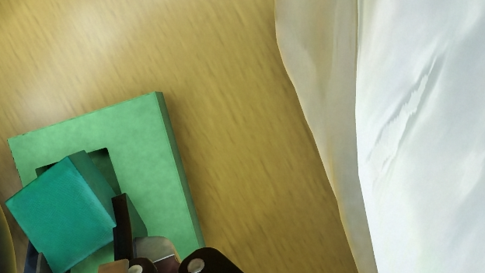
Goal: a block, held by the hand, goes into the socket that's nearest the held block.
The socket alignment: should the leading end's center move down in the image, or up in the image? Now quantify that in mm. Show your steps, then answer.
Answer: Leading end at (79, 204), socket at (83, 199)
Gap along the axis ≈ 6.4 mm
Pushed straight in, it lands at (83, 201)
Its miss has a component of 1.3 px down in the image
Scale that way ≈ 2.32 px/mm
Offset = 1.3 / 2.32 = 0.6 mm
Answer: up, 0.6 mm
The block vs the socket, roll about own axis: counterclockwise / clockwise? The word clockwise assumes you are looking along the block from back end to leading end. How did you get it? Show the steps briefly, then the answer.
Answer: Across its leading end, its midline runs from (55, 169) to (103, 238)
Matched to the socket, that would run from (66, 164) to (92, 243)
So it's rolled about 18° counterclockwise
Answer: counterclockwise
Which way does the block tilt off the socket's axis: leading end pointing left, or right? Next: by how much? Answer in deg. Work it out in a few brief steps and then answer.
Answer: Leading end at (79, 204)
20 mm back along its center line: (64, 216)
If it were straight, that would be at (64, 216)
The difference has a component of 0.2 px left
At about 2.62 px/mm, that's 0.2 / 2.62 = 0.1 mm
Its back end leans asin(0.1 / 20) = 0° that way
Answer: 0°
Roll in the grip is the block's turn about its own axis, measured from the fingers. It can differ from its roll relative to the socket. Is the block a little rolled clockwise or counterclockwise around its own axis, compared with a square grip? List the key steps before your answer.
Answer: Across its leading end, its midline runs from (55, 169) to (103, 238)
Square in the fingers, that would run from (62, 165) to (96, 242)
So it's rolled about 12° counterclockwise
Answer: counterclockwise
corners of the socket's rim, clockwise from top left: (33, 168), (107, 146), (133, 231), (60, 249)
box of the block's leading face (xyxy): [26, 148, 133, 257]
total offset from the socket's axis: 0.6 mm
